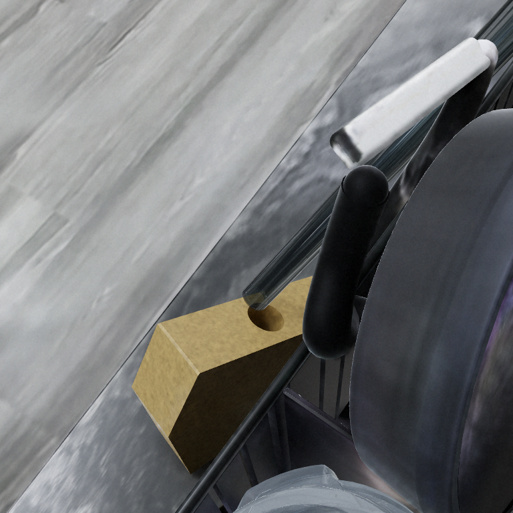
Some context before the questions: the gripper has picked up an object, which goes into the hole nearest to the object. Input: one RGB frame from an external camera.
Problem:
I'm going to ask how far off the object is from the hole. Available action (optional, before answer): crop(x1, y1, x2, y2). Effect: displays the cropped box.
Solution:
crop(160, 180, 340, 360)
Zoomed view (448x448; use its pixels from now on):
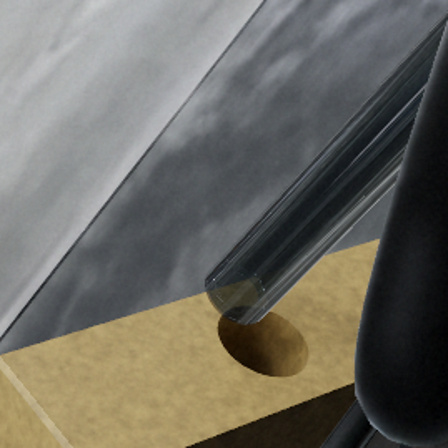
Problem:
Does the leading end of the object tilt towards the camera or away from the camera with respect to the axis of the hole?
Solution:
Away
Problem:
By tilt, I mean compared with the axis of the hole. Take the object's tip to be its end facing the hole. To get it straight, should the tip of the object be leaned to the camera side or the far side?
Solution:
Lean it 9° to the camera side.
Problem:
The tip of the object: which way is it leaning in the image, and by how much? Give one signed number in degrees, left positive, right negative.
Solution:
12°
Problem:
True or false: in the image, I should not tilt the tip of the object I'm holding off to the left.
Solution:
True
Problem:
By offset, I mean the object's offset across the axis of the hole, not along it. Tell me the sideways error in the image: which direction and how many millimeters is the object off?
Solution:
Left, 6.5 mm
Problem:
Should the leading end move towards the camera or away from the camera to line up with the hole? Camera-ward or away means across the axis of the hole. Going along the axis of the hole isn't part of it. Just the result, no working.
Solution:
Towards
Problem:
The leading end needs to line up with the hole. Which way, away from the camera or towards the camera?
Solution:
Towards
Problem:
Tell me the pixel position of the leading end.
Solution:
(236, 293)
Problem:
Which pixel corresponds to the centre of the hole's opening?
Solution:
(263, 341)
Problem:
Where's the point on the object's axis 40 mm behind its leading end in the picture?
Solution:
(387, 135)
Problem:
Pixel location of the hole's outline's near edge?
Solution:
(249, 369)
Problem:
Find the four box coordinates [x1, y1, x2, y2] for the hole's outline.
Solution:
[217, 306, 309, 377]
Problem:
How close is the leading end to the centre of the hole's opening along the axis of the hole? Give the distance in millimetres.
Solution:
2.6 mm
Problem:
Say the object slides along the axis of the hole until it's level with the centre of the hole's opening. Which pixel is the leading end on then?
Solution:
(229, 306)
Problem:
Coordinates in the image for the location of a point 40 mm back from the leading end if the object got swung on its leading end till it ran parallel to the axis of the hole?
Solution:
(346, 77)
